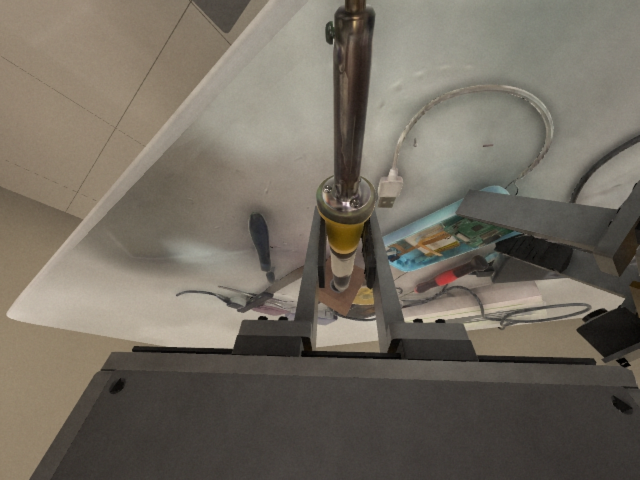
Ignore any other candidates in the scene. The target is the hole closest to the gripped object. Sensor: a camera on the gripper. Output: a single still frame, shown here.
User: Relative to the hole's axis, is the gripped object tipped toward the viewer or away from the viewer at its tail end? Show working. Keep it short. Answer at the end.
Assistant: Leading end at (341, 288)
50 mm back along its center line: (342, 265)
If it were straight, that would be at (349, 264)
The difference has a component of 2.3 px toward the viewer
At about 1.11 px/mm, that's 2.3 / 1.11 = 2.1 mm
Its tail end leans asin(2.1 / 50) = 2° that way, so its leading end points away from the viewer
Final answer: toward
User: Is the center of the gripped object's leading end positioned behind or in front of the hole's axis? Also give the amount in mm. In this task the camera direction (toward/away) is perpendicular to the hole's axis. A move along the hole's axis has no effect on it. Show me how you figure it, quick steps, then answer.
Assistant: Leading end at (341, 288), hole at (338, 284)
Gap along the axis ≈ 10.6 mm
Pushed straight in, it lands at (339, 292)
Its miss has a component of 7.0 px toward the viewer
Scale that way ≈ 0.93 px/mm
Offset = 7.0 / 0.93 = 7.5 mm
Final answer: 7.5 mm in front
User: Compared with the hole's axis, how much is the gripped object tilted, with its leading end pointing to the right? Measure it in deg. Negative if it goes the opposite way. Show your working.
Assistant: Leading end at (341, 288)
50 mm back along its center line: (342, 265)
If it were straight, that would be at (349, 264)
The difference has a component of 6.7 px to the left
At about 1.28 px/mm, that's 6.7 / 1.28 = 5.2 mm
Its tail end leans asin(5.2 / 50) = 6° that way, so its leading end points to the right
Final answer: +6
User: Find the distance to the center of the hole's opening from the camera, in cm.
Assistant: 26.1 cm
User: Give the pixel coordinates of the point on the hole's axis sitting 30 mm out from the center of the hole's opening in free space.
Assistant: (342, 272)
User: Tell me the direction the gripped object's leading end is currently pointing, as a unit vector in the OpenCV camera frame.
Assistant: [0.05, 0.54, 0.84]
